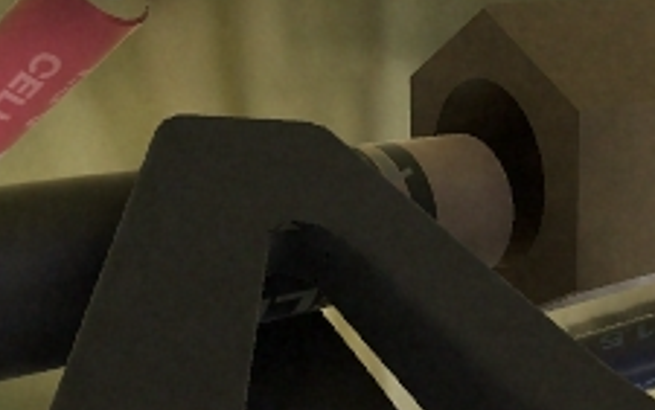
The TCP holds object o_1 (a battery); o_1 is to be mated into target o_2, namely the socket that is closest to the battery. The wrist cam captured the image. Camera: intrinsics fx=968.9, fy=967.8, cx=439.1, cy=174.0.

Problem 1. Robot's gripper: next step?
Swing the battery's tail end 6 deg farther from the camera, pivoting on its leading end. Shift the battery 0.003 m up in the image. Then slide it straight in.
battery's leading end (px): [477, 201]
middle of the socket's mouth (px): [484, 173]
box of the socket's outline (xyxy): [433, 78, 544, 267]
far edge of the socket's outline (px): [435, 183]
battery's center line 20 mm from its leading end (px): [309, 229]
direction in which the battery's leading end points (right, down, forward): [0.79, -0.11, 0.61]
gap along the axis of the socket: 0.001 m
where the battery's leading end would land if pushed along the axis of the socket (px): [488, 199]
